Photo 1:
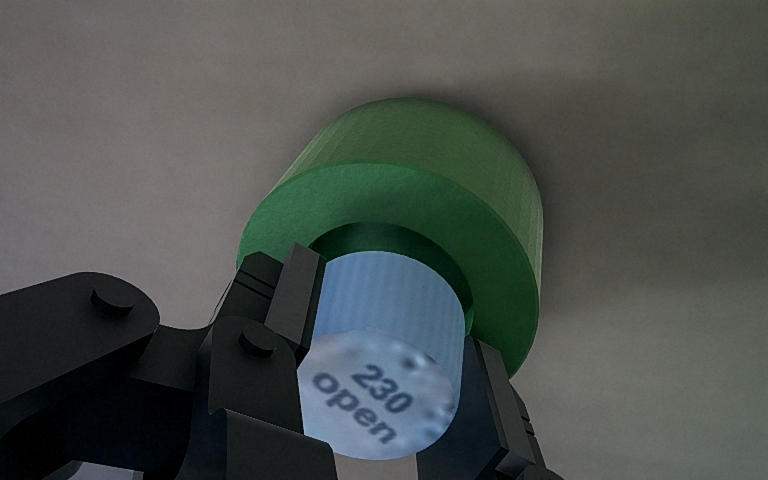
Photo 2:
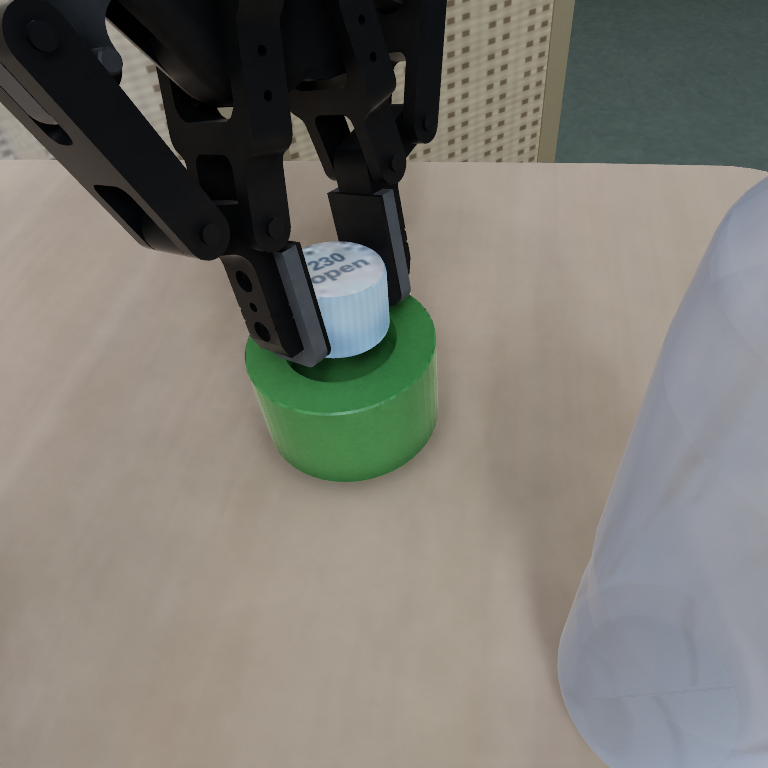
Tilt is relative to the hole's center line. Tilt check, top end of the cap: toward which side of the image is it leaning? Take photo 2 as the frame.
Right
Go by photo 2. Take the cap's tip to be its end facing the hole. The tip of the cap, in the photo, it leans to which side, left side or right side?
left
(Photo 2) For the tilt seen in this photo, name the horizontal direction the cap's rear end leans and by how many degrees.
Right, 5°
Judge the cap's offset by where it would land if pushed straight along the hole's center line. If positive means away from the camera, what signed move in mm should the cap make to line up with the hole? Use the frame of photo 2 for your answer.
-0.9 mm
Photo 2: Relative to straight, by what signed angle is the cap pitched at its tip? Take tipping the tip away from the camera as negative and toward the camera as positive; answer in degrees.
+5°
